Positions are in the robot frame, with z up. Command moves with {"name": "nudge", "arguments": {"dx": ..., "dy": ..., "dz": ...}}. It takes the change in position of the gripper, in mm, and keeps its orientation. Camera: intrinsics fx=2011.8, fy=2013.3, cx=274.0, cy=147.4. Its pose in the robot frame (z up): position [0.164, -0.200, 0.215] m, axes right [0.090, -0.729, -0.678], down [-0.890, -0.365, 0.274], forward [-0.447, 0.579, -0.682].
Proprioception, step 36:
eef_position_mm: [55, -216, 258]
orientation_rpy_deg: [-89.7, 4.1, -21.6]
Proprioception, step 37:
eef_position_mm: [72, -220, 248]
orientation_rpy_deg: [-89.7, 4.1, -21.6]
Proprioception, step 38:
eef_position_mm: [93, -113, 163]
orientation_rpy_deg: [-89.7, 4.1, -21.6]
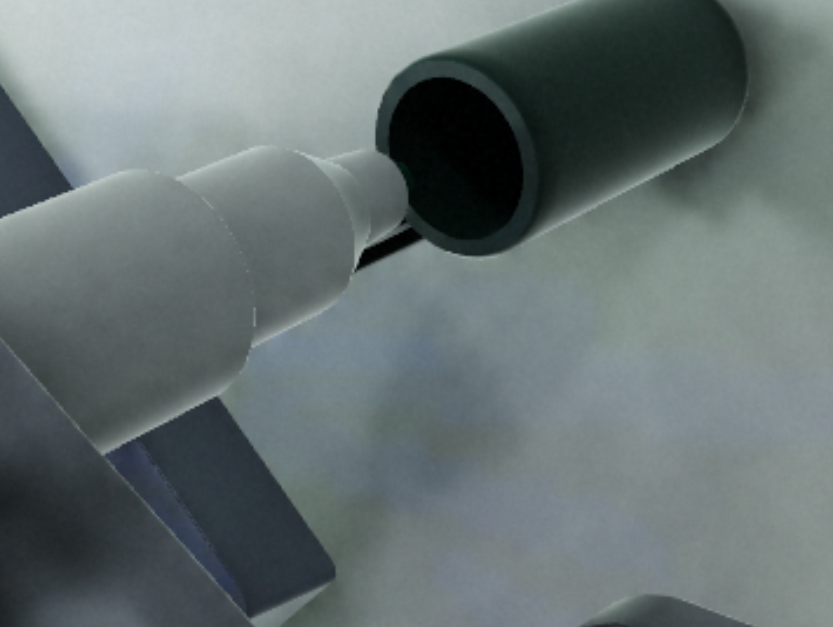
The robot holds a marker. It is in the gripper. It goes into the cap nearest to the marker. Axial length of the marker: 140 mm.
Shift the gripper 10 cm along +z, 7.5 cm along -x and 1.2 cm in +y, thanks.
{"name": "nudge", "arguments": {"dx": -75, "dy": 12, "dz": 100}}
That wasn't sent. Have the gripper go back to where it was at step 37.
{"name": "nudge", "arguments": {"dx": -21, "dy": -107, "dz": 85}}
